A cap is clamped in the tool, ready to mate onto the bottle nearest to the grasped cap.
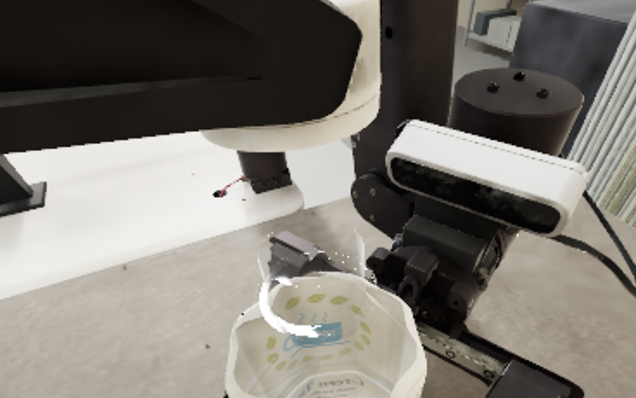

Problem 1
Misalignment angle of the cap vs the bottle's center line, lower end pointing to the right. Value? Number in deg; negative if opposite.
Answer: 2
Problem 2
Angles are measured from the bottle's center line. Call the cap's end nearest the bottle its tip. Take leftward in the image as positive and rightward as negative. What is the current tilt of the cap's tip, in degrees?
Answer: -2°
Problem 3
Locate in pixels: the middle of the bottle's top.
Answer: (311, 249)
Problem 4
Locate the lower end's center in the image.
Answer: (289, 113)
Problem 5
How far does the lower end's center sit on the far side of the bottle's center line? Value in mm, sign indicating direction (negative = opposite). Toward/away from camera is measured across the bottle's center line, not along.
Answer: 0.8
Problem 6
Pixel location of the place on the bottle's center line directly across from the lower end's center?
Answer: (292, 115)
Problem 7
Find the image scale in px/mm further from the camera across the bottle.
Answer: 2.9
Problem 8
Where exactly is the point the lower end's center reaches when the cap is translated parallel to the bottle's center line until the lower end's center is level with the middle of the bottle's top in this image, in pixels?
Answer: (309, 247)
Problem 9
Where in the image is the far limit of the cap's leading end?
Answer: (286, 87)
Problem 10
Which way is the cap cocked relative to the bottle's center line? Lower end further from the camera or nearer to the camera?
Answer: nearer
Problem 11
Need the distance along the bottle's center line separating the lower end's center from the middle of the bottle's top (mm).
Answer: 29.3 mm
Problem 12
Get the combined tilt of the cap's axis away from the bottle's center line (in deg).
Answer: 3 degrees
